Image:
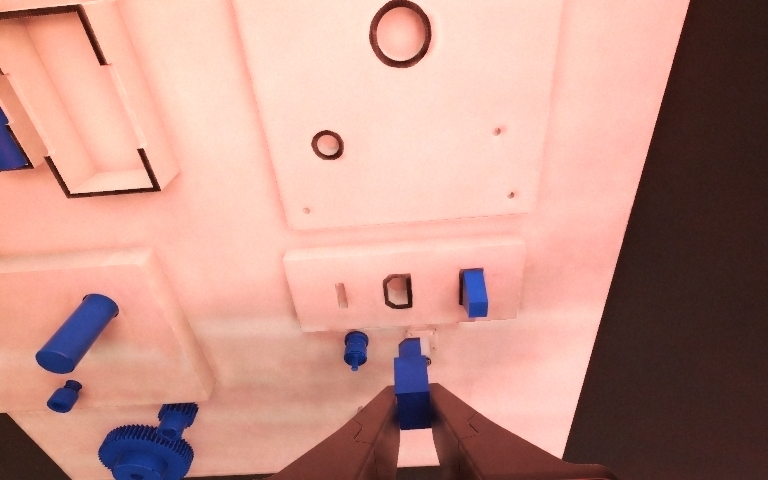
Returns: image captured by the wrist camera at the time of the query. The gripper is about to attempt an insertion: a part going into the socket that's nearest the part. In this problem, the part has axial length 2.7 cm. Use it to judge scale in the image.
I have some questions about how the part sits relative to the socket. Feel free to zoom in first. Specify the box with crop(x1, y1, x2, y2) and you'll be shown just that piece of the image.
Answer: crop(260, 200, 530, 470)
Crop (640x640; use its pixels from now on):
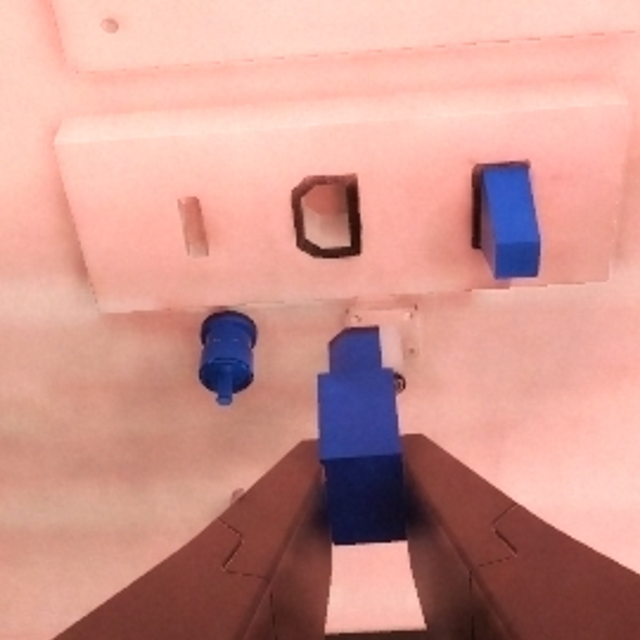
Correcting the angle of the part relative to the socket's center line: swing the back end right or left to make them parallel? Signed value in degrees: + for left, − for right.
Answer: 0
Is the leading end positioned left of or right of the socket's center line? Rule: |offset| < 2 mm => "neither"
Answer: right
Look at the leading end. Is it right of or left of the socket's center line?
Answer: right
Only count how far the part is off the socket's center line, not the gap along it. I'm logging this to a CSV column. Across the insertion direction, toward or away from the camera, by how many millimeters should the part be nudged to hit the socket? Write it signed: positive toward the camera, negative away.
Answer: -6.3
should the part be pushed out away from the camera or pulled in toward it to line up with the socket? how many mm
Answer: pushed out away from the camera, 6.3 mm
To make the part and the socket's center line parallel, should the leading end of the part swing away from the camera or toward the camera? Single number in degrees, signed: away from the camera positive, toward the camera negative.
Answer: -1
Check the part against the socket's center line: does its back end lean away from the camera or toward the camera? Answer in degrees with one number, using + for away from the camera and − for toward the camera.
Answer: -1
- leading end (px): [356, 363]
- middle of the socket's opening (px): [325, 218]
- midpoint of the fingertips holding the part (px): [371, 455]
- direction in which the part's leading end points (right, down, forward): [0.00, -0.54, 0.84]
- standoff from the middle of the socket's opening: 45.6 mm
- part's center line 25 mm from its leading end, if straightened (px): [365, 492]
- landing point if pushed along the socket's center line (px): [344, 194]
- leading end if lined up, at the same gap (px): [333, 388]
